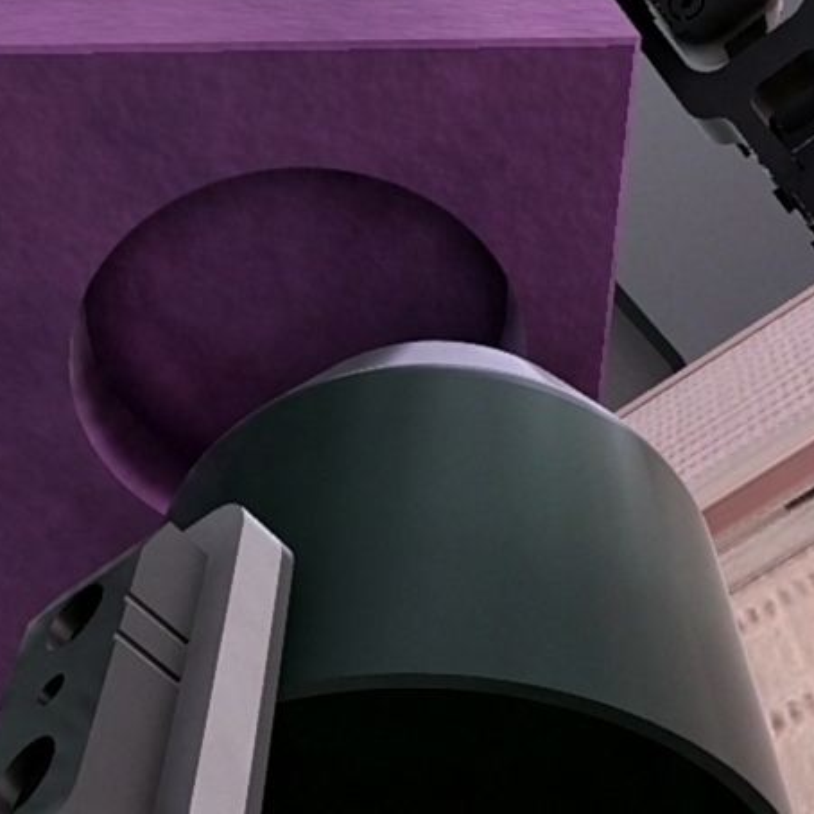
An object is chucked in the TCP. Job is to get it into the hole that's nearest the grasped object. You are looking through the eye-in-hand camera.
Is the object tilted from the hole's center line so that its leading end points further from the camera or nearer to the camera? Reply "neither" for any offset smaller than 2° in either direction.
neither
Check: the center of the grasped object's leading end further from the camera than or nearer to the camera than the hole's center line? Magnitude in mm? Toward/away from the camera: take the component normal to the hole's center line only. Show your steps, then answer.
Leading end at (437, 483), hole at (301, 372)
Gap along the axis ≈ 18.3 mm
Pushed straight in, it lands at (424, 408)
Its miss has a component of 48.8 px further from the camera
Scale that way ≈ 5.37 px/mm
Offset = 48.8 / 5.37 = 9.1 mm
=> 9.1 mm further
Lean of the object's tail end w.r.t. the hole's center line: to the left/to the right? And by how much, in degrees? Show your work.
Leading end at (437, 483)
50 mm back along its center line: (429, 782)
If it were straight, that would be at (487, 772)
The difference has a component of 59.2 px to the left
At about 9.09 px/mm, that's 59.2 / 9.09 = 6.5 mm
Its tail end leans asin(6.5 / 50) = 7° that way, so its leading end points to the right
=> 7° left
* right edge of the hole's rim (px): (526, 347)
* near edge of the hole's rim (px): (274, 168)
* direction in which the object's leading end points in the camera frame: [0.03, -0.50, 0.87]
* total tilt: 8°
